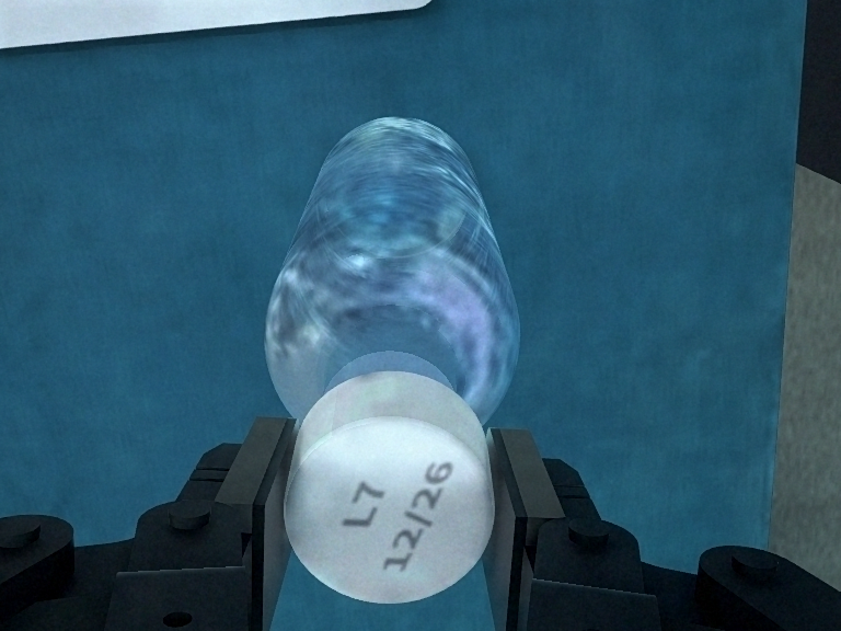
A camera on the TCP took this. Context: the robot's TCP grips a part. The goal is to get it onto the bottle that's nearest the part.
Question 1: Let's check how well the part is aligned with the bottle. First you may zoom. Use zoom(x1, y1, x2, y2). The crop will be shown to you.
zoom(250, 290, 560, 600)
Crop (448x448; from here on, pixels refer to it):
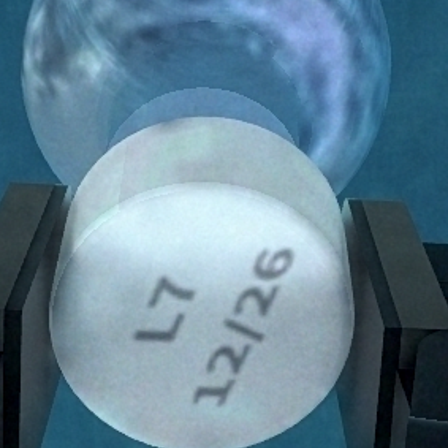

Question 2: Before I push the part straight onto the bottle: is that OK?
No. Shift the part 2 mm away from the camera. Then slide it straight on.

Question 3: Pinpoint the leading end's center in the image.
(205,245)

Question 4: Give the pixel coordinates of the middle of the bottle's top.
(202,181)

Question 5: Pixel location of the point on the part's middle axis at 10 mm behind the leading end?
(204,289)

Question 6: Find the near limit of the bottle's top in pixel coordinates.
(204,87)

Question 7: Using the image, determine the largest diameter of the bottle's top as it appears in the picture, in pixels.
202 px

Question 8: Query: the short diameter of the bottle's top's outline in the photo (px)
178 px

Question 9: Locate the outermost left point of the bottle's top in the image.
(101,180)

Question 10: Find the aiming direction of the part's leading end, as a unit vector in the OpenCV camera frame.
[-0.02, -0.32, 0.95]

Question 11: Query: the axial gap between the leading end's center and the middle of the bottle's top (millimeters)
20 mm

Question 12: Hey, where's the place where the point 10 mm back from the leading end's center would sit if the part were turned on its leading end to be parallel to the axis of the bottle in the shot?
(204,290)

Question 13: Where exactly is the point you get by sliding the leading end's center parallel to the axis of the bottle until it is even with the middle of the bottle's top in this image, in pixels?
(205,167)

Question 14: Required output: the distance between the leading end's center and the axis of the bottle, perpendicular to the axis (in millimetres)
2 mm
